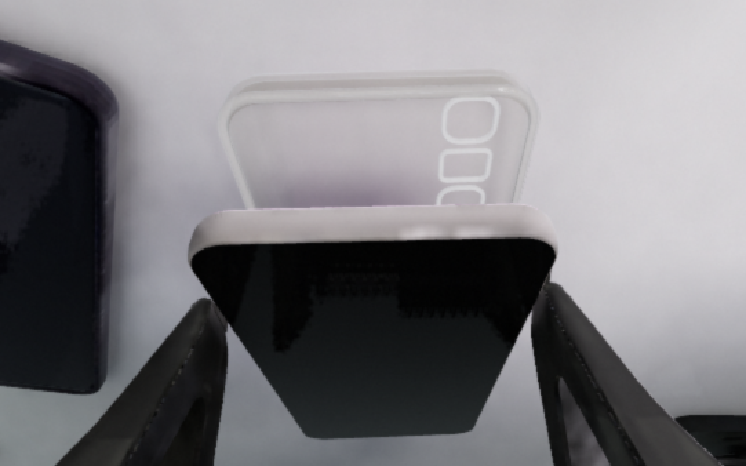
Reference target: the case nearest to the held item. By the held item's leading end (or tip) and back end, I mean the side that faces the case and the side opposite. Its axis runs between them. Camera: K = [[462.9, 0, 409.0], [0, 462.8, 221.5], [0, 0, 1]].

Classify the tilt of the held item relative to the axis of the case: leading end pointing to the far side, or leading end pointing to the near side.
Near side

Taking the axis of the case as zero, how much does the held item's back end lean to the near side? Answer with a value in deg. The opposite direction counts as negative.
-5

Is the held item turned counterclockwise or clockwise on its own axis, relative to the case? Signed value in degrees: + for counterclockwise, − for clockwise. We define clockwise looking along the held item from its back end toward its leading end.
-1

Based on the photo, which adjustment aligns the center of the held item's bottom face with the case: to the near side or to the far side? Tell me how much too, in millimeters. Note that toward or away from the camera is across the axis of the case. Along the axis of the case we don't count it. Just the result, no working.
Near side, 4 mm

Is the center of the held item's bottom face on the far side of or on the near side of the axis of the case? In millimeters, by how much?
Far side, 4 mm

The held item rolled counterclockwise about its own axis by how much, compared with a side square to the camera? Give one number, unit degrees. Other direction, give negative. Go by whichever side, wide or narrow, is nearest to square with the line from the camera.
1

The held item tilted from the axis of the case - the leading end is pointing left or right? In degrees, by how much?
Right, 1°

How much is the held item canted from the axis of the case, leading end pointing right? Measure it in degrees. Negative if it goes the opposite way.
1
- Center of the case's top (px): x=389, y=289
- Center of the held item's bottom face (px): x=385, y=351
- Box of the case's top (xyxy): [199, 84, 552, 387]
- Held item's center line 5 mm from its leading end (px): x=385, y=366
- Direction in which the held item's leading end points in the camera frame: [-0.04, -0.79, 0.61]
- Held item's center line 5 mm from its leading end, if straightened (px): x=385, y=366
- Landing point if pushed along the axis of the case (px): x=384, y=295
